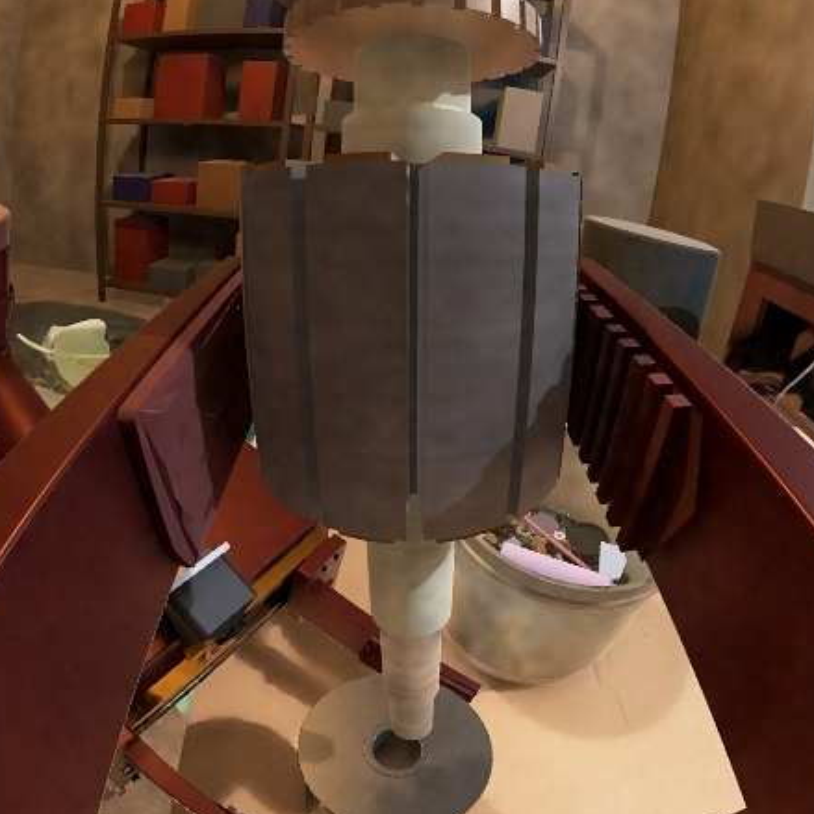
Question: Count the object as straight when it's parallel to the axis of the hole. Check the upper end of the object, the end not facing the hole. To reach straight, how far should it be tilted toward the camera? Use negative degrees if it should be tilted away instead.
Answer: 5°
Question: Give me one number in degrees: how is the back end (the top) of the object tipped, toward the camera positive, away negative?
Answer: -5°
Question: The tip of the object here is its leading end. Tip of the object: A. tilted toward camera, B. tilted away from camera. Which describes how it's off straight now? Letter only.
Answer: A
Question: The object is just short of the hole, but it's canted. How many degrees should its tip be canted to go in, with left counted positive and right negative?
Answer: +9°
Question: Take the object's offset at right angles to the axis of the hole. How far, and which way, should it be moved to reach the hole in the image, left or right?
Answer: 1.7 mm left
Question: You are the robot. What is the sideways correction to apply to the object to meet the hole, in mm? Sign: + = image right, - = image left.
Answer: -1.7 mm
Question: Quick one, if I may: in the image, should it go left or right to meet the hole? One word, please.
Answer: left
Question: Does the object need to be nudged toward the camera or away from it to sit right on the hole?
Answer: Away from it
